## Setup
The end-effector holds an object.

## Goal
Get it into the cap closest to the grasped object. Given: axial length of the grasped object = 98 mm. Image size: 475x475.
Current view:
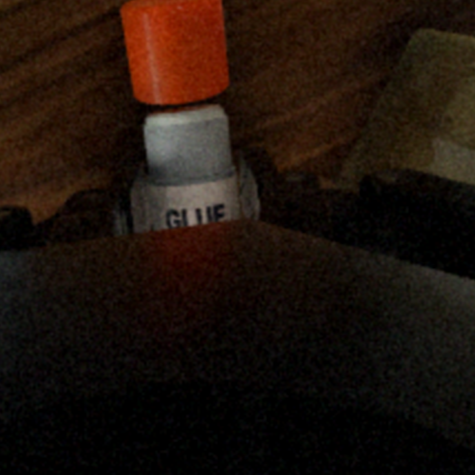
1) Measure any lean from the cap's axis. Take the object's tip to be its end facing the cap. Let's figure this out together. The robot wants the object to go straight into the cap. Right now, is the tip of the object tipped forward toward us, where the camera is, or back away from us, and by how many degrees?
Back away from us, 15.5 degrees.
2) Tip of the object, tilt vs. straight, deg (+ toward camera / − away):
-15.5°
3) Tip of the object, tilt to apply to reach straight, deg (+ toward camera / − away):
15.5°
